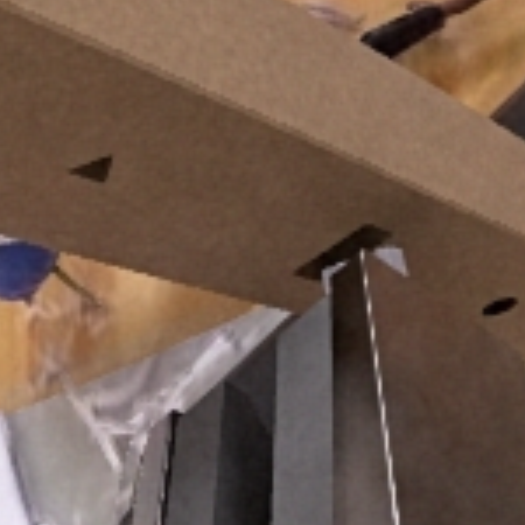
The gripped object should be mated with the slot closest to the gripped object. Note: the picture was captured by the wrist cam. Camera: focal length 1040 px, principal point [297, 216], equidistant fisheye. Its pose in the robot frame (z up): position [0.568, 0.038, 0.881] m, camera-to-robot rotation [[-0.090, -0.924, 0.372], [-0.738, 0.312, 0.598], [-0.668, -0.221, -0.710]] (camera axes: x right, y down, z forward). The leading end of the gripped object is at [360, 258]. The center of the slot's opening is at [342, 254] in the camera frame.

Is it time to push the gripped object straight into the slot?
No. Tilt the gripped object's back end 5° right and 15° to the near side, pivoting on its leading end. Move the gripped object 1.6 mm left and 0.8 mm to the far side. Then slide it straight in.
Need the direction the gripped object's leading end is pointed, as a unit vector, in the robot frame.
[0.99, 0.00, 0.16]
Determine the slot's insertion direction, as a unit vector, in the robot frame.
[0.98, 0.21, 0.00]
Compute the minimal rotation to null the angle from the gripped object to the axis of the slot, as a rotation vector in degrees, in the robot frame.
[-2, 9, 12]
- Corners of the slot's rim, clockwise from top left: [290, 273], [367, 223], [395, 234], [320, 282]
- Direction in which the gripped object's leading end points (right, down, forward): [-0.20, -0.95, 0.25]
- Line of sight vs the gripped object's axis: 79°
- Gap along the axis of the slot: 1.5 mm
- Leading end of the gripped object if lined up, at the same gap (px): [346, 266]
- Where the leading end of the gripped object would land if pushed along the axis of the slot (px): [356, 246]
